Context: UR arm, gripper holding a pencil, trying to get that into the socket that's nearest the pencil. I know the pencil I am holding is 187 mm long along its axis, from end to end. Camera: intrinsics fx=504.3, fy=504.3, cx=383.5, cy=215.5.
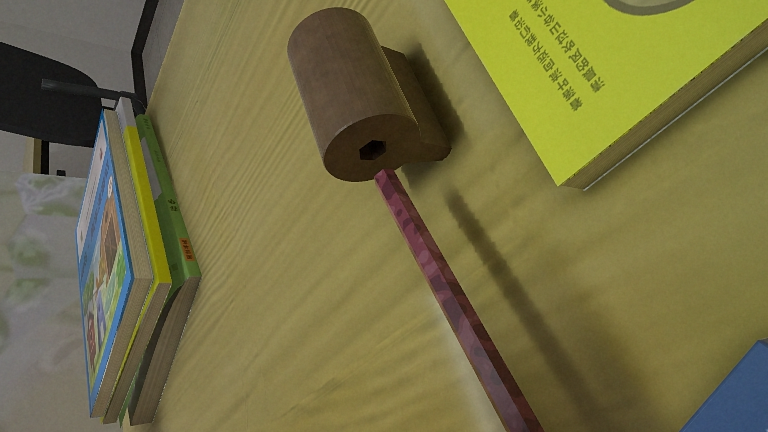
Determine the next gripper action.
Tilt the pencil's rear end 5° left and 7° away from the camera, pivoting on its leading end. Move the pencil 2.4 mm toward the camera. Then guide it straight in.
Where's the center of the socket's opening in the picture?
[373, 150]
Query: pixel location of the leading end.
[384, 177]
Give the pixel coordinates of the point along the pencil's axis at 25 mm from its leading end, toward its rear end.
[418, 239]
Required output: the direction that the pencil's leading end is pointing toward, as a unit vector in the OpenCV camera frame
[-0.37, -0.71, 0.59]
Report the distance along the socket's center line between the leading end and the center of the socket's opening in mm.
8.8 mm
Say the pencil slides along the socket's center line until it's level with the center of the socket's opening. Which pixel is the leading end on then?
[375, 154]
